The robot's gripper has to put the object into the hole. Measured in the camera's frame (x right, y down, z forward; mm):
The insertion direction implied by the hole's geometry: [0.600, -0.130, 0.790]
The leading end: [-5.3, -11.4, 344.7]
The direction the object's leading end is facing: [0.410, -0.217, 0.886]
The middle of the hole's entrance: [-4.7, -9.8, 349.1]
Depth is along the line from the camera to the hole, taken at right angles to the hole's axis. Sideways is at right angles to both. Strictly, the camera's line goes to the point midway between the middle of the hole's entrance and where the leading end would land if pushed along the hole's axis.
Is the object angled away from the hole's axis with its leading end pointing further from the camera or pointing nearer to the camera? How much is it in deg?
further, 11°
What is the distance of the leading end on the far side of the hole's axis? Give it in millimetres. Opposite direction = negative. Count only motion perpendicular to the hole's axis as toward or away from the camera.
-2
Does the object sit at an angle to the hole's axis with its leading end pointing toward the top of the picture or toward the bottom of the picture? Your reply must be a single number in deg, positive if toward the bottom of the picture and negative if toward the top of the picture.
-7
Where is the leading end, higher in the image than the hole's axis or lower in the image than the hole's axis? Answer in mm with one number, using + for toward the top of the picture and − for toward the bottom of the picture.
2
